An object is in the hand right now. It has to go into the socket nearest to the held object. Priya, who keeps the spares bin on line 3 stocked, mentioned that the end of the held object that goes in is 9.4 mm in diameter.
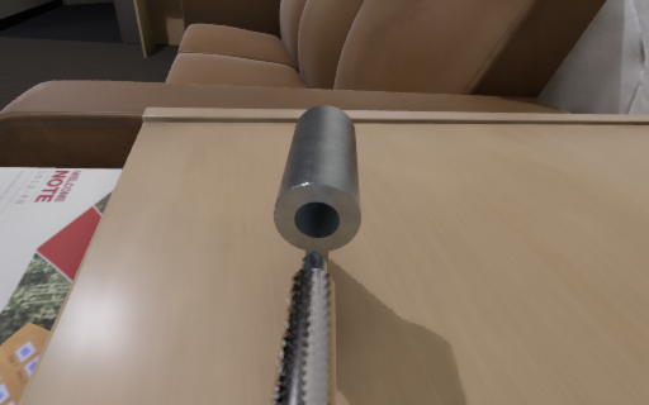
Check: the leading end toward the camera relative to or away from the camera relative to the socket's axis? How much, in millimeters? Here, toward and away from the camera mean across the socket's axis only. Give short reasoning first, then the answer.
Leading end at (314, 252), socket at (317, 220)
Gap along the axis ≈ 5.2 mm
Pushed straight in, it lands at (315, 237)
Its miss has a component of 17.1 px away from the camera
Scale that way ≈ 3.15 px/mm
Offset = 17.1 / 3.15 = 5.4 mm
So: 5.4 mm away
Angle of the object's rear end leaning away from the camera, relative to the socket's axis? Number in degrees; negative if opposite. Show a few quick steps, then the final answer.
If it were straight, the object would be seen about 44° from end-on
It's seen about 35° from end-on
Its rear end leans 44 - 35 = 9° toward the camera, so its leading end points away from the camera
So: -9
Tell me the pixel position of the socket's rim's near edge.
(318, 202)
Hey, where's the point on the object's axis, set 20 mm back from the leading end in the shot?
(309, 315)
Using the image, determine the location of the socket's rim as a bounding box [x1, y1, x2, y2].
[294, 202, 339, 237]
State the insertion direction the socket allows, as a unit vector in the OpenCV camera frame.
[0.04, -0.58, 0.81]
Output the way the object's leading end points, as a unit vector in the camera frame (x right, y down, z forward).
[0.02, -0.45, 0.89]
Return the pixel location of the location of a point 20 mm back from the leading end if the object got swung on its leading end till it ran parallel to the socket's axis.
(307, 326)
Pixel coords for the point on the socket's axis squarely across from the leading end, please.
(315, 235)
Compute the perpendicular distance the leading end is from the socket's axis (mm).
5.4
